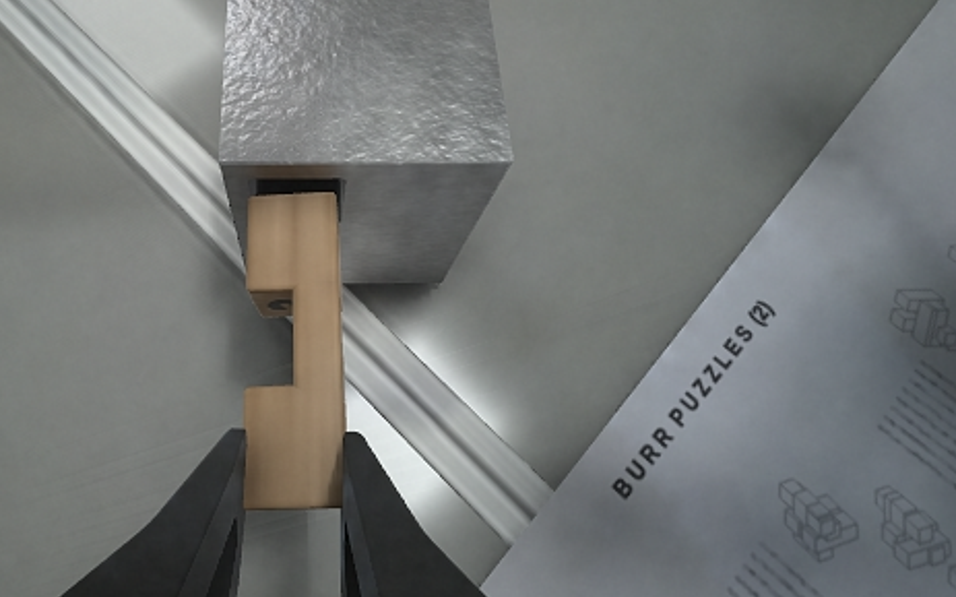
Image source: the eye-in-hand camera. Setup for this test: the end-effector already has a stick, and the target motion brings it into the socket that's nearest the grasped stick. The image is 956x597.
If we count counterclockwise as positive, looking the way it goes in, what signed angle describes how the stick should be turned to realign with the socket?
-5°
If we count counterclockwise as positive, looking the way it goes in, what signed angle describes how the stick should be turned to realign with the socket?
-5°
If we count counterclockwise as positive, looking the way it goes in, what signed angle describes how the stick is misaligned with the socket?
5°
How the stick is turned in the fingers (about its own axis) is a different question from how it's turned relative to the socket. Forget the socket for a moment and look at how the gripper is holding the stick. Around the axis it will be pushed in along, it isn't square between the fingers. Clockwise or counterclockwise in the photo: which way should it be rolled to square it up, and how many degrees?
clockwise, 5 degrees
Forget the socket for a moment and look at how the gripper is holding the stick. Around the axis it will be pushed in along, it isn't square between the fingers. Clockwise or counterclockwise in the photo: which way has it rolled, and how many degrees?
counterclockwise, 5 degrees
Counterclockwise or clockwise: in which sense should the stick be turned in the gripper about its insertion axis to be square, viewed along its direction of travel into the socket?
Clockwise
